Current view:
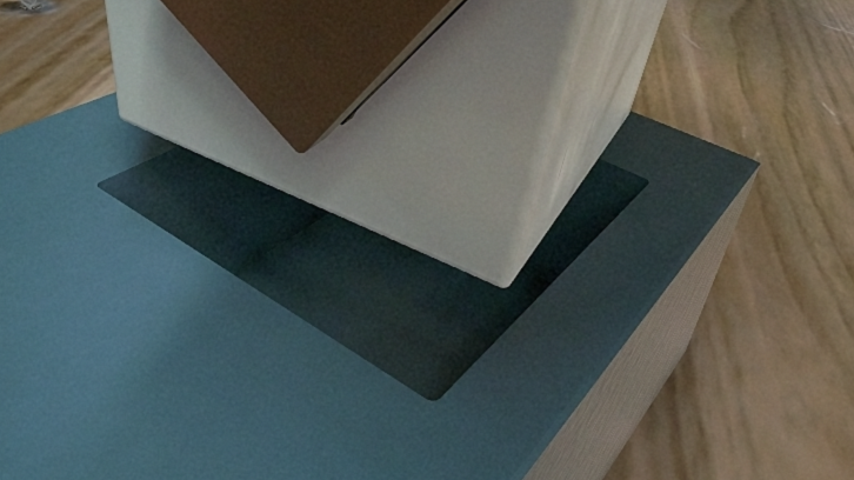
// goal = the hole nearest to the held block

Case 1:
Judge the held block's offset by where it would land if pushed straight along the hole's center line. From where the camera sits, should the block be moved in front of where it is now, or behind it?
in front

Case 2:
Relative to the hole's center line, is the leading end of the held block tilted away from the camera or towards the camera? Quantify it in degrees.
towards, 1 degree

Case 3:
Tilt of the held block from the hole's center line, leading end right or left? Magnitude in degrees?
left, 4 degrees

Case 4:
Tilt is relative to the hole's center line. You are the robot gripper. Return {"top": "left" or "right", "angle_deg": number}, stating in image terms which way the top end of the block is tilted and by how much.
{"top": "right", "angle_deg": 4}

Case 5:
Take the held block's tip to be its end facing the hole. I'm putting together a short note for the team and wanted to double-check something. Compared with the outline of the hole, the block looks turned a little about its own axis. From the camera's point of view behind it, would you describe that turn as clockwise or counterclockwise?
Counterclockwise

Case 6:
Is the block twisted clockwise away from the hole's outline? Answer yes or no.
No

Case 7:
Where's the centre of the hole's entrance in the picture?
[394, 182]

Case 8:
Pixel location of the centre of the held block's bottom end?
[406, 118]

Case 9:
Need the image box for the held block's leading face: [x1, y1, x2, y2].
[116, 13, 628, 293]

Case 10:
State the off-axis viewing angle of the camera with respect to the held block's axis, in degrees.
61 degrees

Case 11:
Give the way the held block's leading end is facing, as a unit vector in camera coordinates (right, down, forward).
[-0.19, 0.79, 0.58]

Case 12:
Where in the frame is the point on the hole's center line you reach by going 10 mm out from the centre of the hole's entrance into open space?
[396, 122]

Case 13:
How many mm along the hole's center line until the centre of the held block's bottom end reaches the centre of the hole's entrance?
8 mm

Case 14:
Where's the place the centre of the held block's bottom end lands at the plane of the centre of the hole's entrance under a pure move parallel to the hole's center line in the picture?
[404, 164]

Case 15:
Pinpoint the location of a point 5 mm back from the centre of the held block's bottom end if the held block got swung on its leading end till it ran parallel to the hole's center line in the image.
[408, 87]
